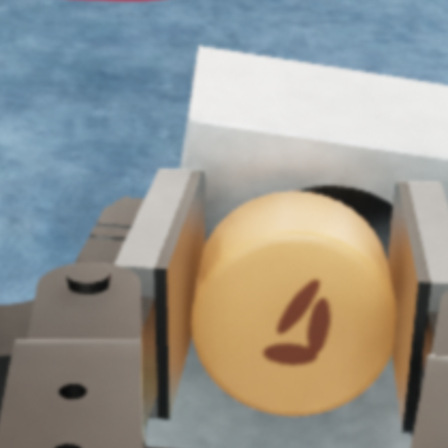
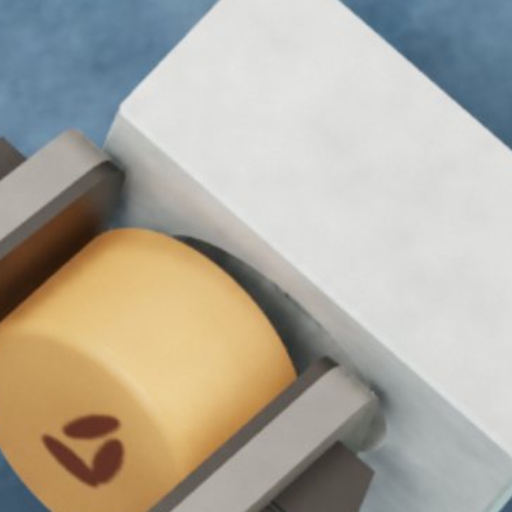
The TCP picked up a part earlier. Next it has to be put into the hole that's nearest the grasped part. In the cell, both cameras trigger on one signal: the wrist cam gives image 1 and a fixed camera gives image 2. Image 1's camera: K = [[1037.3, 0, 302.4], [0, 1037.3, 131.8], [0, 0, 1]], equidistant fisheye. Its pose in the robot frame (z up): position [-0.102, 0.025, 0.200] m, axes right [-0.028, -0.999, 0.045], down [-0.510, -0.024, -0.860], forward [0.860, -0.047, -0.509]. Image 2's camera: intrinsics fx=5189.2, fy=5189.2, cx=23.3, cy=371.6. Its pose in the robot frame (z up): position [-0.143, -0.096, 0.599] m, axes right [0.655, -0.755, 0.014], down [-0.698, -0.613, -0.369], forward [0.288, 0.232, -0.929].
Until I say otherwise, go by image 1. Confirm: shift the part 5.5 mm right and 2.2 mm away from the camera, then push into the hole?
Not yet. Tilt the part's rear end 16° away from the camera, pivoting on its leading end. Then make that move, and guide it straight in.
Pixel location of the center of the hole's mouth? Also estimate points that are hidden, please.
(326, 265)
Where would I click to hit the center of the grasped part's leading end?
(293, 281)
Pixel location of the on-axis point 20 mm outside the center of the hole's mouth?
(332, 347)
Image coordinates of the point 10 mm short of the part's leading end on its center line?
(294, 307)
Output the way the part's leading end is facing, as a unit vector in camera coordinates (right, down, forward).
[-0.02, -0.26, 0.97]
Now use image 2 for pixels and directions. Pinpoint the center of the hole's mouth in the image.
(269, 344)
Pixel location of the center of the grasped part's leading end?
(189, 347)
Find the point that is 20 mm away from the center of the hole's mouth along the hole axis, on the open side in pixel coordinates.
(145, 478)
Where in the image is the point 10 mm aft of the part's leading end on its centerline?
(129, 401)
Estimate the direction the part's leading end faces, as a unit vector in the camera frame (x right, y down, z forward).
[0.64, -0.56, 0.52]
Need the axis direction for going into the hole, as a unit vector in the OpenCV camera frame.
[0.66, -0.70, 0.29]
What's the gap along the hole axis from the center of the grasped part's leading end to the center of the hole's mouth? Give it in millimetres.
6.4 mm
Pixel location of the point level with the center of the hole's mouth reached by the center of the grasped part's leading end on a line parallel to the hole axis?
(229, 305)
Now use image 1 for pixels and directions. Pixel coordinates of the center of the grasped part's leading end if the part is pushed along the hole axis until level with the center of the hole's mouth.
(292, 256)
